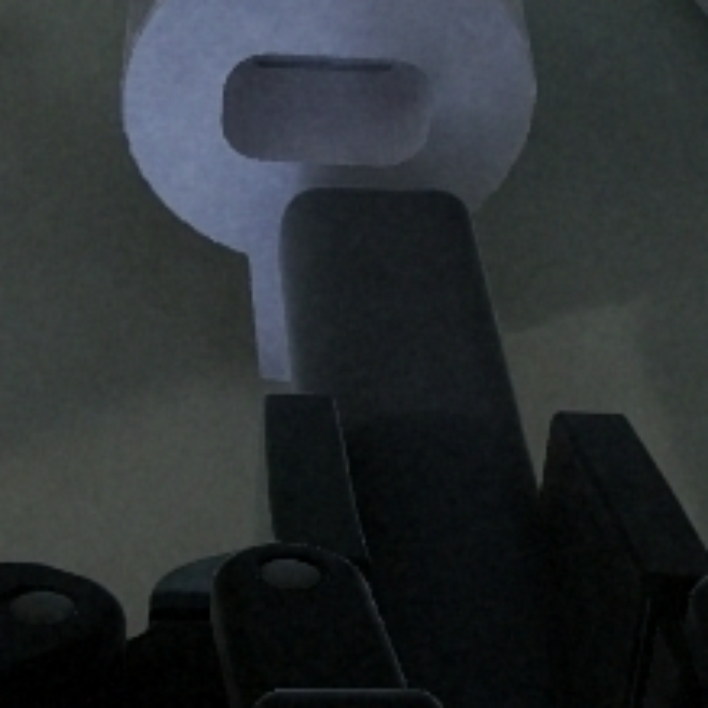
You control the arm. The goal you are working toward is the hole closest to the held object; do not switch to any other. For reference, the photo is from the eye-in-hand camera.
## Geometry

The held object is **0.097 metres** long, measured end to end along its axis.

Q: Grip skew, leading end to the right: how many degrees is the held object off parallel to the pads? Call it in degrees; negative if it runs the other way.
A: -3
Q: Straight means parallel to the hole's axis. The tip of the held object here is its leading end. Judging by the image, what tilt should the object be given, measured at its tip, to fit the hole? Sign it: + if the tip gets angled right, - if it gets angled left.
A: 4°
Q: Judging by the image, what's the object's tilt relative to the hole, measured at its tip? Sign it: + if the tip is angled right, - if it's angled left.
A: -4°
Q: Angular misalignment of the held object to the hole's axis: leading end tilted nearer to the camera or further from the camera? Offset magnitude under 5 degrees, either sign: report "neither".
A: neither
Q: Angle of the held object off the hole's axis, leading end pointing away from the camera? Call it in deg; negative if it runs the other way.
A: +1
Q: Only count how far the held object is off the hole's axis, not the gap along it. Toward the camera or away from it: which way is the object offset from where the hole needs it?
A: Away
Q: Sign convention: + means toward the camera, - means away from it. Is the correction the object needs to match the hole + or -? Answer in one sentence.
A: The correction is +.
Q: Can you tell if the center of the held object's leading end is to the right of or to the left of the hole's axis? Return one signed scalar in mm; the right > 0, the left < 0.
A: +4.7
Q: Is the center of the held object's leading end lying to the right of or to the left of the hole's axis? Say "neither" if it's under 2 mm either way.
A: right
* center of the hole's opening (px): [326, 111]
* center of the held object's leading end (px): [370, 215]
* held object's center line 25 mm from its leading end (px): [394, 348]
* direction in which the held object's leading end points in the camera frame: [-0.04, -0.70, 0.71]
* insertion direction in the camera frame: [0.02, -0.72, 0.69]
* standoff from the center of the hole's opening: 7.5 mm
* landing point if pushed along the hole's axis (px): [368, 178]
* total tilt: 4 degrees
